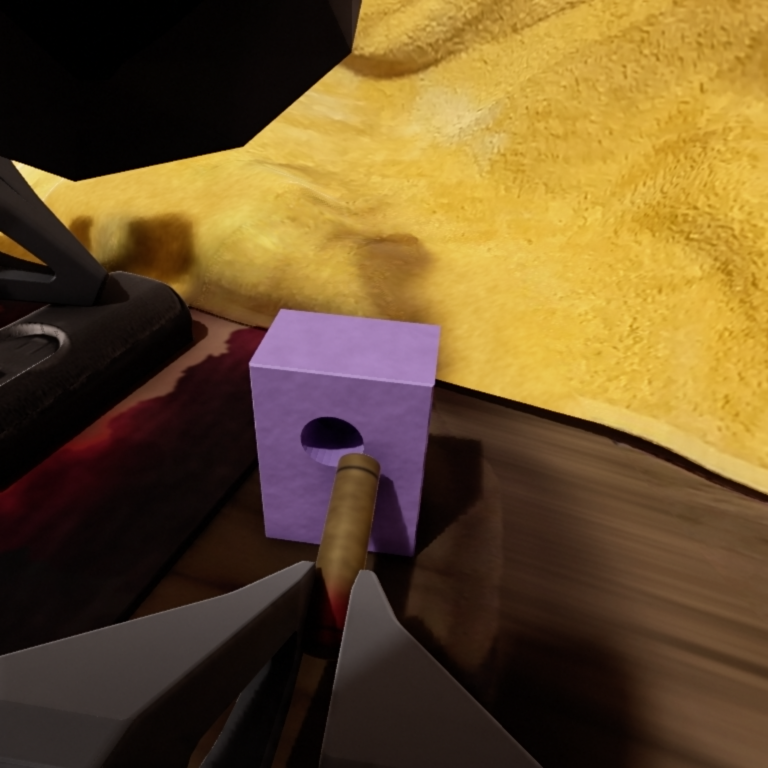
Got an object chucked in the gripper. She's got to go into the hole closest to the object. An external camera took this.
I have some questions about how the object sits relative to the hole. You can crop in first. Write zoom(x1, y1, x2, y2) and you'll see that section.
zoom(190, 400, 480, 690)
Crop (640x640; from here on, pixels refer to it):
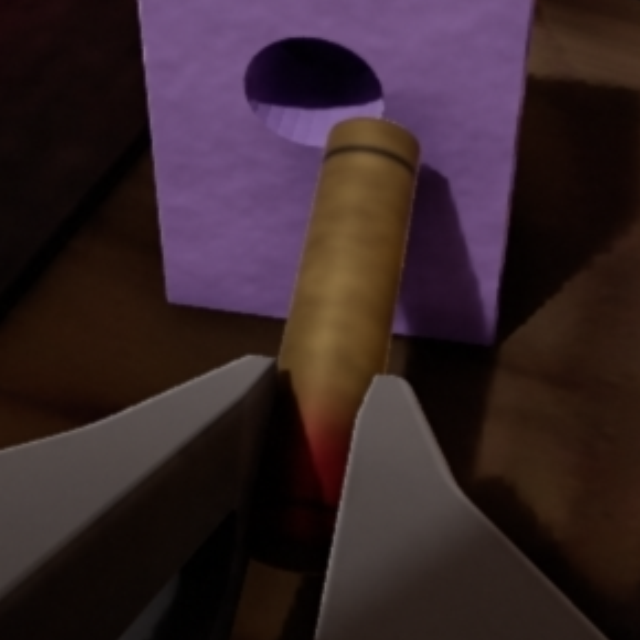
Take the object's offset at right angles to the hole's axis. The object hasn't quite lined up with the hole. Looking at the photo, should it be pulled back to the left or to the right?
It should be pulled back to the left.
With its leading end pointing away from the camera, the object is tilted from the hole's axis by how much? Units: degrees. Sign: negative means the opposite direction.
-15.0
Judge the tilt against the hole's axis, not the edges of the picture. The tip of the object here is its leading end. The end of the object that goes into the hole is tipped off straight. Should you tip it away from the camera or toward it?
away
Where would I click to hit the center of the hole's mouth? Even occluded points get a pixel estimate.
(313, 93)
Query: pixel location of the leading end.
(376, 131)
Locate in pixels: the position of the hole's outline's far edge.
(300, 143)
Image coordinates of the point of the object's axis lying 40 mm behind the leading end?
(304, 509)
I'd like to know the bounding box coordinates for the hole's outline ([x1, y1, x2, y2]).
[244, 36, 383, 146]
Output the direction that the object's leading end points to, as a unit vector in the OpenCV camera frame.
[0.13, -0.76, 0.64]
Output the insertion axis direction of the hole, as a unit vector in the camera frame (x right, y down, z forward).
[0.13, -0.56, 0.82]
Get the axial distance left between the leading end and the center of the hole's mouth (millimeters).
2.9 mm
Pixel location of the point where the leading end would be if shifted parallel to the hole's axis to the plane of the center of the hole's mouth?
(380, 114)
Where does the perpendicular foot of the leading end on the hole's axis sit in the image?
(308, 110)
